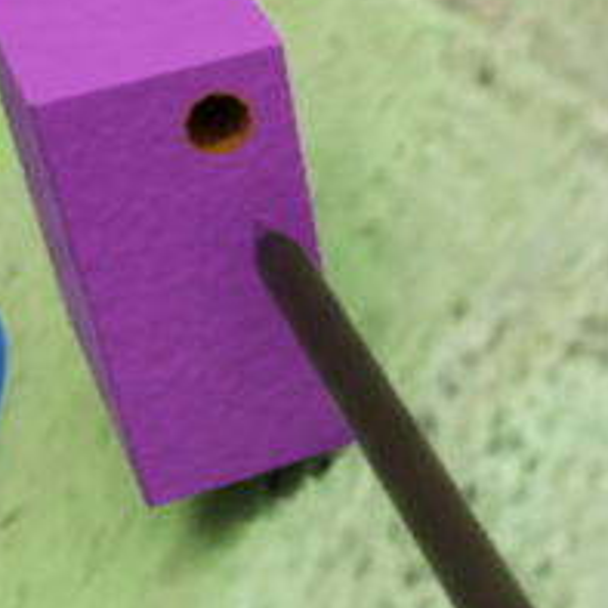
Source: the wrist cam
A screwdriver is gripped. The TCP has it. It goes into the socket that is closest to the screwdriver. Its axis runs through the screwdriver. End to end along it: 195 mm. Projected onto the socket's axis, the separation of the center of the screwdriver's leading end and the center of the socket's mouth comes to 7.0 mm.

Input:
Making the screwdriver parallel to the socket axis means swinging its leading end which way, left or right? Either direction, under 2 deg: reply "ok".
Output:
ok

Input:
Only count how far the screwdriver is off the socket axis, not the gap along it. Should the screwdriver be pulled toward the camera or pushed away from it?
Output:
pulled

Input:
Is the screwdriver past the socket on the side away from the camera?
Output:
Yes

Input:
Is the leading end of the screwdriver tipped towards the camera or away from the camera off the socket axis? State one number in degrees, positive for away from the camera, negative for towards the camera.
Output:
1

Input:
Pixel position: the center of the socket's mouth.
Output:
[218, 123]

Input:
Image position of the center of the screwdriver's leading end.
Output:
[253, 217]

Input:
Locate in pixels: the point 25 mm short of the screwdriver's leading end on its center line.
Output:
[326, 336]

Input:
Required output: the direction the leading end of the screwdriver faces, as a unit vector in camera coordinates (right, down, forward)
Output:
[-0.44, -0.60, 0.67]

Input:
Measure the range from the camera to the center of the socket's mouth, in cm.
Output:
20.3 cm

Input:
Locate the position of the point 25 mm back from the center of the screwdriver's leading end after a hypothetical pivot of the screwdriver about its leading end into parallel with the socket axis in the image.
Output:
[326, 340]

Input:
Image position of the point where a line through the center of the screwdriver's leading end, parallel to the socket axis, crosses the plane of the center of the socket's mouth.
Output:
[235, 186]
